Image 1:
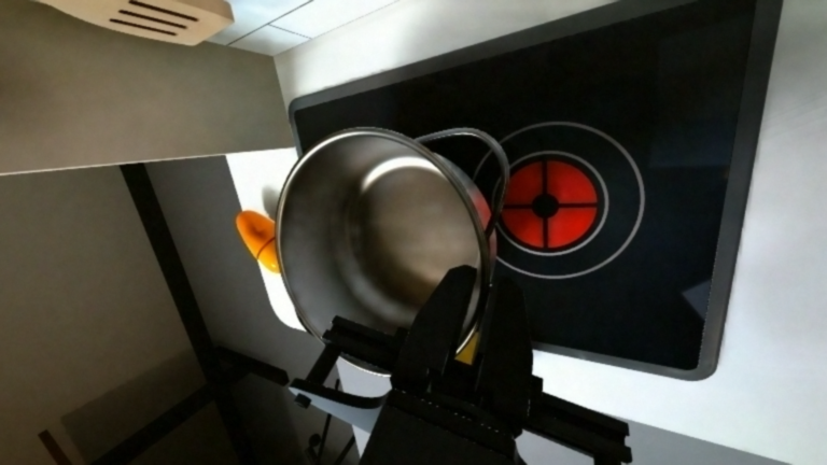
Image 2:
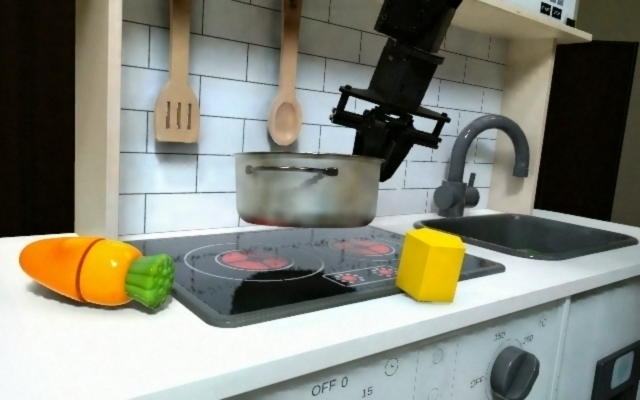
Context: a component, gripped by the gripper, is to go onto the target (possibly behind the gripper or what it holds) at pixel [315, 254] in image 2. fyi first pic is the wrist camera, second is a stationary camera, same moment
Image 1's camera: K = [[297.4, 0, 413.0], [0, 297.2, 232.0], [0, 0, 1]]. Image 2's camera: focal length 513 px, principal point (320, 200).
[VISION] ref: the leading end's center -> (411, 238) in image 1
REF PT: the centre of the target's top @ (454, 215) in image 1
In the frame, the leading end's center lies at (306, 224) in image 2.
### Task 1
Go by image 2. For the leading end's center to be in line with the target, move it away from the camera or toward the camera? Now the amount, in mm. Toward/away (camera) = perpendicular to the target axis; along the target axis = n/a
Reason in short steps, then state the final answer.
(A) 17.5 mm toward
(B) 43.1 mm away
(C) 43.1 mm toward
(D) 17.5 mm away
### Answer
Image 2: leading end at (306, 224), target at (315, 254)
Image 1: leading end at (411, 238), target at (454, 215)
Let g be the gap along the axis, d the offset away from image 2's camera, and s the offset to the right in image 2
s ≈ -9.7 mm
In image 2 it looks 23.0 mm out along the axis: 0.97 g + 0.25 d = 23.0
In image 1 it looks 30.1 mm out along the axis: 0.44 g - 0.84 d - 0.31 s = 30.1
Solving: g = 28.2 mm, d = -17.5 mm
So: D

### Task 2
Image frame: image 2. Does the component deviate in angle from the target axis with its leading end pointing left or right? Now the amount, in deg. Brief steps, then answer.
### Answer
Leading end at (306, 224)
50 mm back along its center line: (308, 161)
If it were straight, that would be at (310, 161)
The difference has a component of 2.7 px left
At about 1.27 px/mm, that's 2.7 / 1.27 = 2.1 mm
Its back end leans asin(2.1 / 50) = 2° that way, so its leading end points right
So: right, 2°

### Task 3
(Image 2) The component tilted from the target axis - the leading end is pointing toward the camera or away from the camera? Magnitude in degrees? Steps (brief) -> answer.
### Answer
If it were straight, the component would be seen about 79° from end-on
It's seen about 87° from end-on
Its back end leans 87 - 79 = 8° away from the camera, so its leading end points toward the camera
So: toward, 8°

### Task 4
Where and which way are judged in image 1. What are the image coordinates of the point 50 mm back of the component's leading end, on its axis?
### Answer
(365, 259)

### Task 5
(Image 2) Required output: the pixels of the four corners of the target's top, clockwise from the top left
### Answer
(122, 243), (360, 223), (498, 264), (223, 316)

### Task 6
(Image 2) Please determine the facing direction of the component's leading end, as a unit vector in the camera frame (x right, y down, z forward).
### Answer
[-0.03, 1.00, 0.01]

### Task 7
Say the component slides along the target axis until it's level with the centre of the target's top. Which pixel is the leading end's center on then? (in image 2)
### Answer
(303, 258)

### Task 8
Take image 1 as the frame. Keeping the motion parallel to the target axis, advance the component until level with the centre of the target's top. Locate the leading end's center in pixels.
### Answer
(431, 225)

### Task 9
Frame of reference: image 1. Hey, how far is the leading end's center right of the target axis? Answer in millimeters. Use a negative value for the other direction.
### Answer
-16.8

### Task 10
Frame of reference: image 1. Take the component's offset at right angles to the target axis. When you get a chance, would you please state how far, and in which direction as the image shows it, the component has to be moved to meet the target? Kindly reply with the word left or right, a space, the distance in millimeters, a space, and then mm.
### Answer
right 16.8 mm

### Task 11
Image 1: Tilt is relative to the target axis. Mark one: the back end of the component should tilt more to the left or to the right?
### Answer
left

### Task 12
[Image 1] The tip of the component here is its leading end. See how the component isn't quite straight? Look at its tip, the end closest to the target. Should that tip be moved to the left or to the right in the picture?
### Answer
Right
